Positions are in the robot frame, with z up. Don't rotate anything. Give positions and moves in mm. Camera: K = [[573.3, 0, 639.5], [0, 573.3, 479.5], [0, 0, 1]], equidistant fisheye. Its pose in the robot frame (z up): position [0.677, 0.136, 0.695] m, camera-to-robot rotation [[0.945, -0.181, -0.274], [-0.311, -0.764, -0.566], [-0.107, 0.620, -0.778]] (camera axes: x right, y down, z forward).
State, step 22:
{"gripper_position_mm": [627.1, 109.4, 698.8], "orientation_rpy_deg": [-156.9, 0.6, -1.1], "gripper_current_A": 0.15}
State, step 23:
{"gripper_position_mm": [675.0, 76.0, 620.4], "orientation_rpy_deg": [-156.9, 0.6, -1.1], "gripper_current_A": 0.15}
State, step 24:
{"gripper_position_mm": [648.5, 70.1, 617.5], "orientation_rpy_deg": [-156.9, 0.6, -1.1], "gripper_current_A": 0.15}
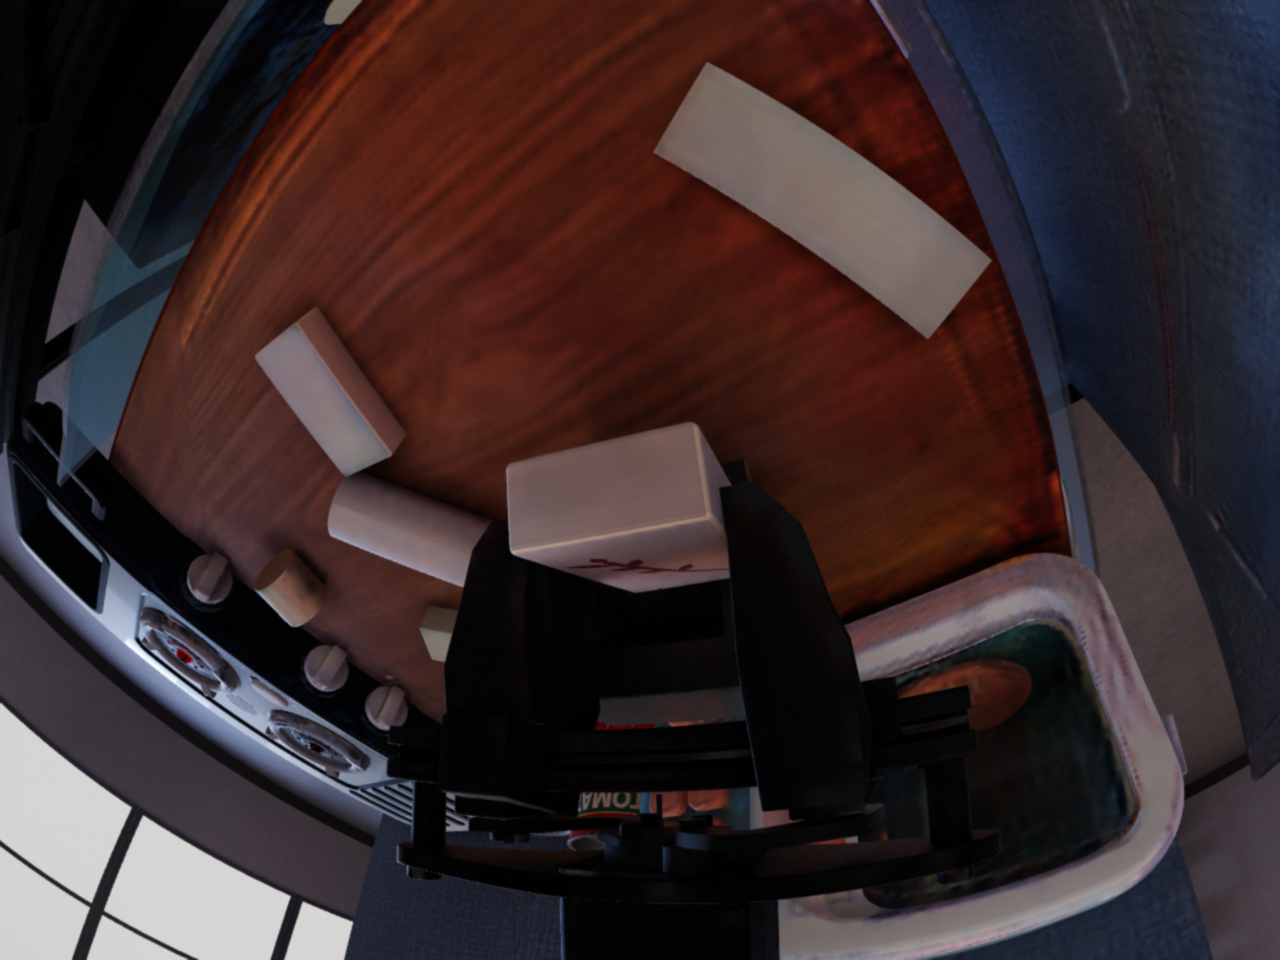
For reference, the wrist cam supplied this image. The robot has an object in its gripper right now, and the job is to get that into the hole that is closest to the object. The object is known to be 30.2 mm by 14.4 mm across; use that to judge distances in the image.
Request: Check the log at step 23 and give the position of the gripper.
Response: [675.0, 76.0, 620.4]
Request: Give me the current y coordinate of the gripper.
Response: 70.1
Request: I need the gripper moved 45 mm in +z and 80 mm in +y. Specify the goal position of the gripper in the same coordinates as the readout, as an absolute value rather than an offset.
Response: [648.5, 150.1, 662.5]
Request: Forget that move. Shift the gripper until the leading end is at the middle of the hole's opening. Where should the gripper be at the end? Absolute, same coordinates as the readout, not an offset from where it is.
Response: [637.9, 60.0, 625.2]
